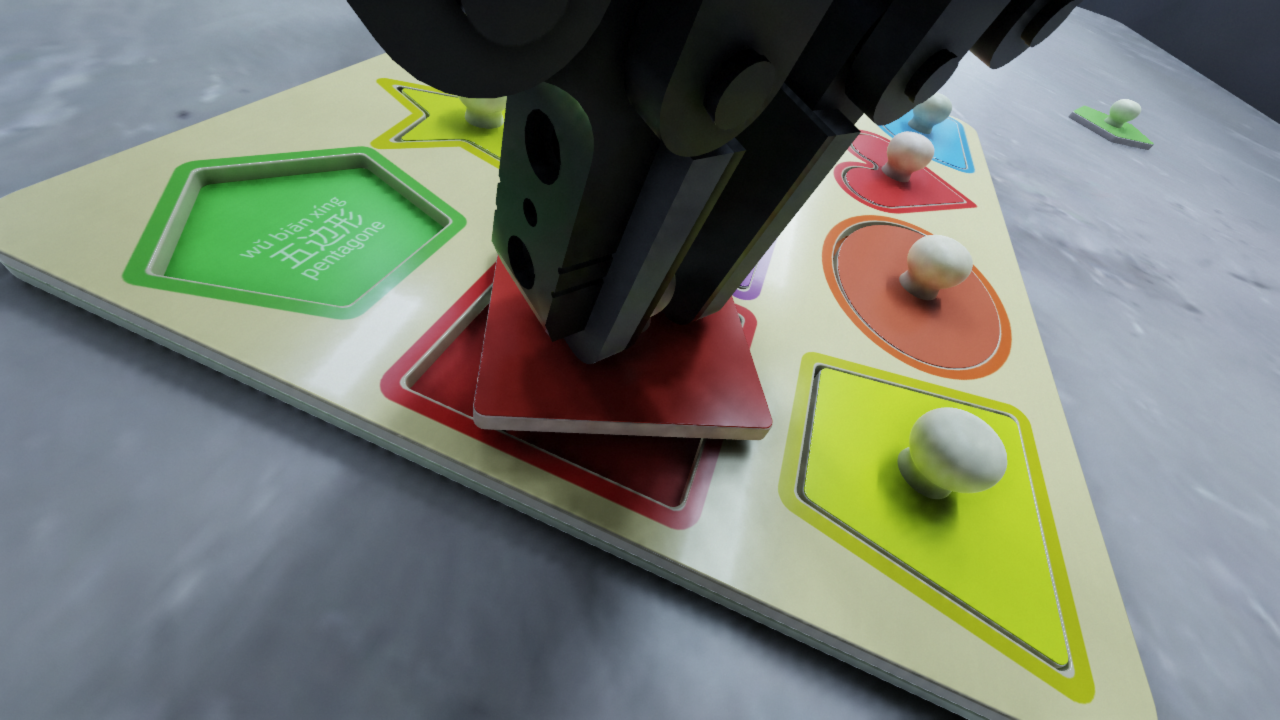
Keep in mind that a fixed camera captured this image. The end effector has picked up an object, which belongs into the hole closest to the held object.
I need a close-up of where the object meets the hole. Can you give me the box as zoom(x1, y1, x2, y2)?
zoom(200, 0, 900, 700)
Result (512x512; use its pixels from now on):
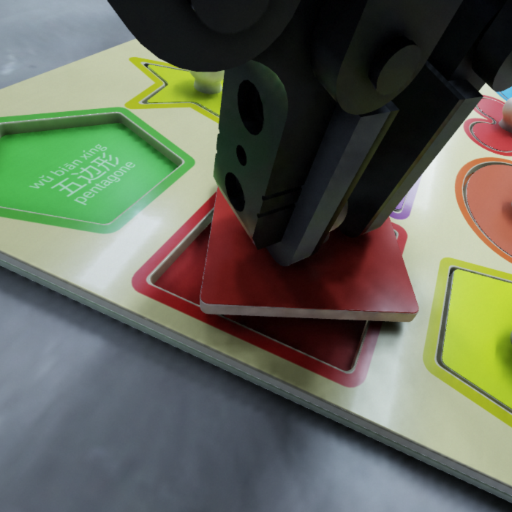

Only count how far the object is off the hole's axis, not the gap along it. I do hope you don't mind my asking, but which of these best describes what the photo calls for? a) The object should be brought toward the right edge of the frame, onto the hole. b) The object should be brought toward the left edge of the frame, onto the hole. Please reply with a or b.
b

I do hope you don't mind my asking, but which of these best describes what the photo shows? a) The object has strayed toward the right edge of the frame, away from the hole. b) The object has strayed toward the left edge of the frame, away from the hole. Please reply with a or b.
a

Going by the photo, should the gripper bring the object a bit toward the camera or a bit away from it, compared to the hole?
A bit toward the camera, 2.7 mm.

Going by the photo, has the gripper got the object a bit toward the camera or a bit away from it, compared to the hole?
A bit away from the camera, 2.7 mm.

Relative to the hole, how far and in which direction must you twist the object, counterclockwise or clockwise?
Twist it 25.2° clockwise.

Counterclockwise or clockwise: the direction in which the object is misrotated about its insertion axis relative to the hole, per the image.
counterclockwise

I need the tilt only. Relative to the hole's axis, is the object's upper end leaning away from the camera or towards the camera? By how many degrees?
Away, 2.2 degrees

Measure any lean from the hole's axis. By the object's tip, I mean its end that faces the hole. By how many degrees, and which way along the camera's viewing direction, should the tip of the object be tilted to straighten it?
2.2° away from the camera

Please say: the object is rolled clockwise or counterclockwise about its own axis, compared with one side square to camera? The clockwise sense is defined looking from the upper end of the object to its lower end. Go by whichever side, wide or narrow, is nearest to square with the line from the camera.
Counterclockwise
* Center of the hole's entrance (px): [291, 252]
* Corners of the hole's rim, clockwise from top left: [250, 170], [398, 231], [351, 374], [145, 281]
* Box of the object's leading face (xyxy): [198, 175, 415, 323]
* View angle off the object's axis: 46.8 degrees
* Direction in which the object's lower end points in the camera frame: [-0.21, 0.66, 0.72]
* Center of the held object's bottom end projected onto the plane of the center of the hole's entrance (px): [305, 247]
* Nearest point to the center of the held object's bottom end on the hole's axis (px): [292, 246]
